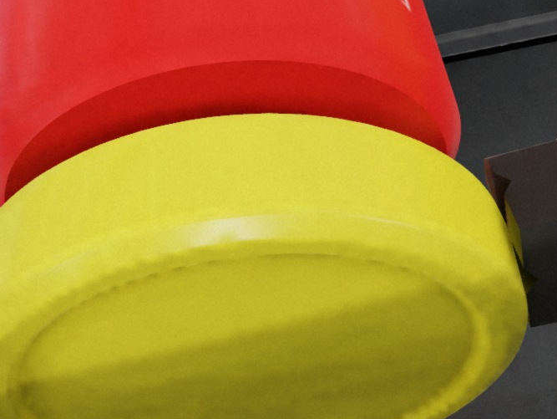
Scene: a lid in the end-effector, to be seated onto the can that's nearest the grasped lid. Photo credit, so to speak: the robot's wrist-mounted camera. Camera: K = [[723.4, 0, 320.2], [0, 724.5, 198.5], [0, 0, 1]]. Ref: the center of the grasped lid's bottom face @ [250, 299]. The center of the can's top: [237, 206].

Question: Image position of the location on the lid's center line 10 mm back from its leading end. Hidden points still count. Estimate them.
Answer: [256, 365]

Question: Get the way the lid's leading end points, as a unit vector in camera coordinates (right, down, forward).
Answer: [-0.14, -0.77, 0.62]

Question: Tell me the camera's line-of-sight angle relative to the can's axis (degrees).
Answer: 60°

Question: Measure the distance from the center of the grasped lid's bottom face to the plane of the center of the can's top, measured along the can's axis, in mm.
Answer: 12.7 mm

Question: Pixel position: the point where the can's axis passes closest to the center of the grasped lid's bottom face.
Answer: [247, 287]

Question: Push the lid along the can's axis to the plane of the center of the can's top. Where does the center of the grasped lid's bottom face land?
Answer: [240, 220]

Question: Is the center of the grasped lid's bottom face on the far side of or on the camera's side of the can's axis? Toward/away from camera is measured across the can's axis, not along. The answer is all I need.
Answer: Far side

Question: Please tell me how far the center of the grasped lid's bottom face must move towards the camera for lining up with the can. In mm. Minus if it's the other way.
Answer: 4.4

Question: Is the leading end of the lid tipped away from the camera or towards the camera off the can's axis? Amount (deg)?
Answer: Away, 9°

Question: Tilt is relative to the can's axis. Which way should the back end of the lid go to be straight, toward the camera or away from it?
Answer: Away from the camera, by 9°.

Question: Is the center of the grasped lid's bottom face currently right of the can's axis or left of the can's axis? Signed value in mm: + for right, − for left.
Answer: 0.2

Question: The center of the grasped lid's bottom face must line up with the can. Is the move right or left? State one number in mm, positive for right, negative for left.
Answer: -0.2

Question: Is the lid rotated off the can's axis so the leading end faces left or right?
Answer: Right
